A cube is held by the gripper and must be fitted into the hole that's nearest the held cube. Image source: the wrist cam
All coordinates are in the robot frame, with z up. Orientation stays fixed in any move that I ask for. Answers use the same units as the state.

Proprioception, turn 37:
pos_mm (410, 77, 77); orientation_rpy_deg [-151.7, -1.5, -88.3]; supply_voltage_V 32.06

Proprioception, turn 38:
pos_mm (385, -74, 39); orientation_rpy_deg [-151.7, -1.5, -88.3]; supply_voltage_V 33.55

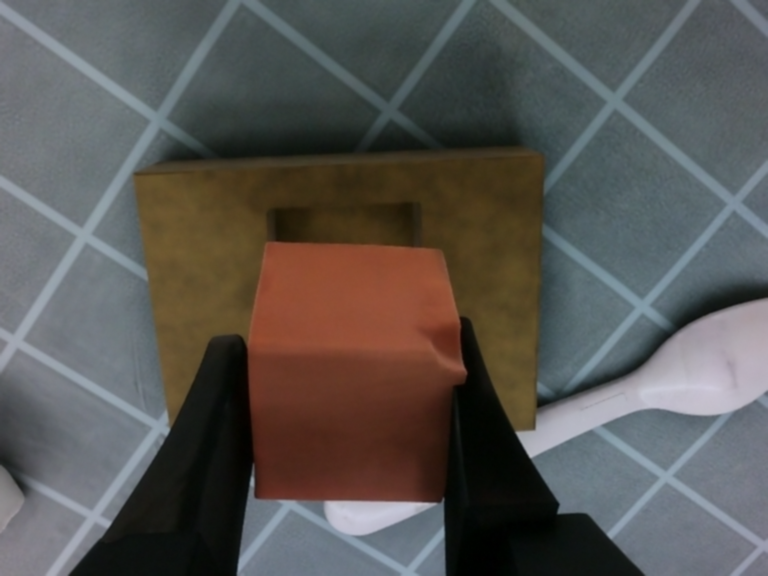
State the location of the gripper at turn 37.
(410, 77, 77)
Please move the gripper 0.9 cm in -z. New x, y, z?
(385, -74, 30)
